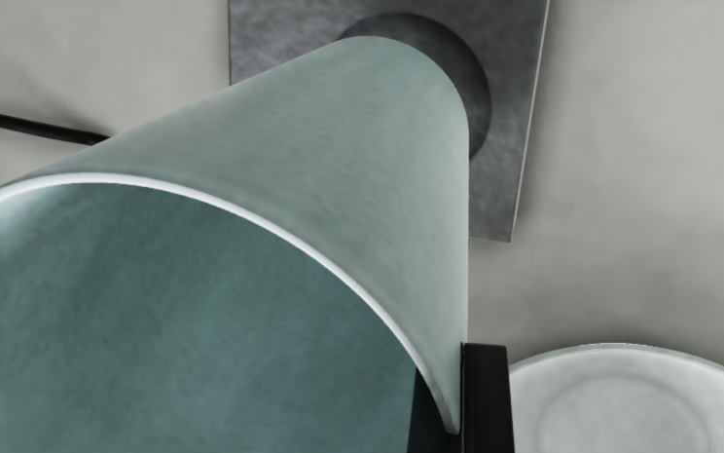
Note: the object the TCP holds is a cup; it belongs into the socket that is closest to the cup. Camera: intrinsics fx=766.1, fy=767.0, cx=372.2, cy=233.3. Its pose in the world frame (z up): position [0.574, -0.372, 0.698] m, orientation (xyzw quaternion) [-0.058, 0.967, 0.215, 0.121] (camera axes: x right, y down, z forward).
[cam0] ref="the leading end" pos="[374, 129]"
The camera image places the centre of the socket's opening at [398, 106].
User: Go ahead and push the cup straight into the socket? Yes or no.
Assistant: No. Swing the cup's back end 5 degrees up in the image, pivoting on its leading end. Shift the cup 0.9 mm right. Then guide it straight in.

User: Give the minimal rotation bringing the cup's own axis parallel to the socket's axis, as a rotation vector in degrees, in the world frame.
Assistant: [5, 1, 0]

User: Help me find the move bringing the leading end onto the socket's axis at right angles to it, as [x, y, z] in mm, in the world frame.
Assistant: [-1.0, 0.1, 0.0]

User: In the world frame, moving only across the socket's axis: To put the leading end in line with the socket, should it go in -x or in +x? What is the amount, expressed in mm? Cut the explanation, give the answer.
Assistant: -x, 1.0 mm
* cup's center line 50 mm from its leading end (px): [324, 205]
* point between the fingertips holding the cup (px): [459, 388]
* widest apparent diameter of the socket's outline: 186 px
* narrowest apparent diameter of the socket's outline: 175 px
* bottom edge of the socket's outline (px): [397, 193]
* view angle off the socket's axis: 20 degrees
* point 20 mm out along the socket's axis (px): [383, 123]
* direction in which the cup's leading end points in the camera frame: [0.24, -0.48, 0.85]
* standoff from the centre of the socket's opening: 26.7 mm
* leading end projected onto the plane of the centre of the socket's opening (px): [395, 106]
